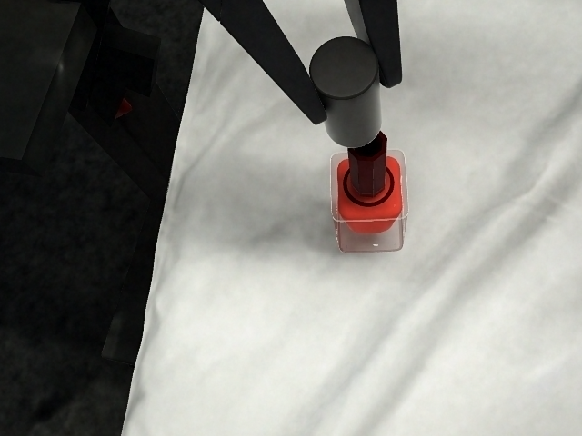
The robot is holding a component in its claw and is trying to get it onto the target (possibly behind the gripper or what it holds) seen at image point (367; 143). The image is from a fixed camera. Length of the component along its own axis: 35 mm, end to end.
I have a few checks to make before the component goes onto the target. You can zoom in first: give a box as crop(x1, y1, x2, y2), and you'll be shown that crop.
crop(260, 30, 430, 200)
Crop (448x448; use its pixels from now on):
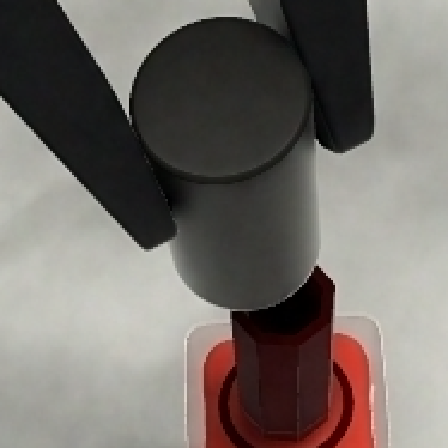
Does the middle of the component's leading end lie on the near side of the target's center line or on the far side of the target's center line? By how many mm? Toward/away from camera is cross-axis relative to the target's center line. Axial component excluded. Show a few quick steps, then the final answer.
Leading end at (245, 240), target at (282, 299)
Gap along the axis ≈ 12.2 mm
Pushed straight on, it lands at (249, 289)
Its miss has a component of 11.3 px to the far side
Scale that way ≈ 7.59 px/mm
Offset = 11.3 / 7.59 = 1.5 mm
Answer: Far side, 1.5 mm
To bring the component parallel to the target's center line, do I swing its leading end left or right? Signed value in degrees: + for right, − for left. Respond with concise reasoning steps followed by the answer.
Leading end at (245, 240)
30 mm back along its center line: (223, 119)
If it were straight, that would be at (234, 89)
The difference has a component of 12.8 px left
At about 10.64 px/mm, that's 12.8 / 10.64 = 1.2 mm
Its back end leans asin(1.2 / 30) = 2° that way, so its leading end points right
Answer: -2
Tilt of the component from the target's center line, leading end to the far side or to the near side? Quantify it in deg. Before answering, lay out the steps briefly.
If it were straight, the component would be seen about 28° from end-on
It's seen about 23° from end-on
Its back end leans 28 - 23 = 5° to the near side, so its leading end points to the far side
Answer: Far side, 5 degrees
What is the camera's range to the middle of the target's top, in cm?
19.5 cm
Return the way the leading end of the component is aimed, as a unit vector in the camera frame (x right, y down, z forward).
[0.17, 0.23, 0.96]
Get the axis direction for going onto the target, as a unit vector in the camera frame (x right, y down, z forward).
[0.13, 0.33, 0.93]
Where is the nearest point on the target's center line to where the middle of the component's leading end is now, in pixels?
(281, 250)
